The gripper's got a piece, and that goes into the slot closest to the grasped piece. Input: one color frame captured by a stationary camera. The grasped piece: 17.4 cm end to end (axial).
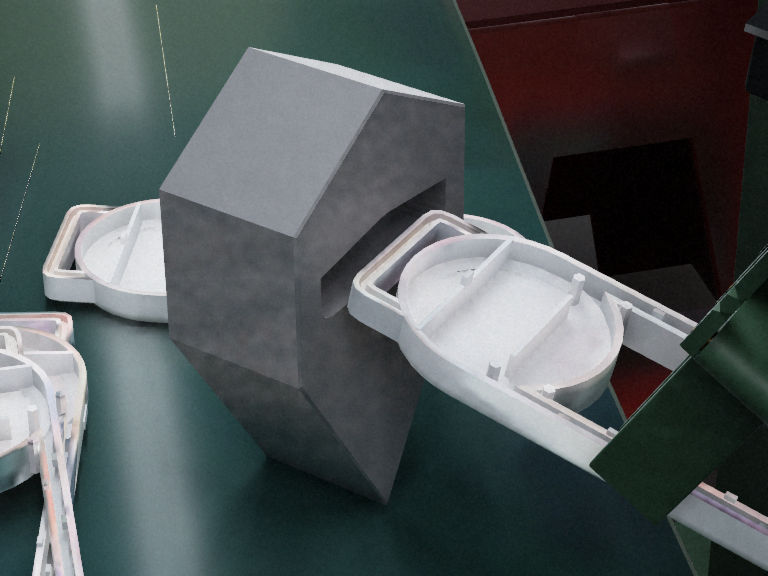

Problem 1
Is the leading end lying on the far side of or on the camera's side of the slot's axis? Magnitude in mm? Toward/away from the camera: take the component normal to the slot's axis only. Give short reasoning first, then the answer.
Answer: Leading end at (387, 257), slot at (385, 243)
Gap along the axis ≈ 5.6 mm
Pushed straight in, it lands at (371, 251)
Its miss has a component of 10.6 px towards the camera
Scale that way ≈ 1.65 px/mm
Offset = 10.6 / 1.65 = 6.4 mm
Answer: 6.4 mm to the camera's side

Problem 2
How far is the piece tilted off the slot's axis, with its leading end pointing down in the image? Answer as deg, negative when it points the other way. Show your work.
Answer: Leading end at (387, 257)
50 mm back along its center line: (538, 338)
If it were straight, that would be at (539, 311)
The difference has a component of 26.2 px down in the image
At about 3.64 px/mm, that's 26.2 / 3.64 = 7.2 mm
Its back end leans asin(7.2 / 50) = 8° that way, so its leading end points up in the image
Answer: -8

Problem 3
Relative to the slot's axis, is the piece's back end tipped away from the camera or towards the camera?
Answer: away
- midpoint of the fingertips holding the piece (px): (647, 466)
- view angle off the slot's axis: 62°
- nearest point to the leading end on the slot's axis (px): (401, 249)
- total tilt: 12°
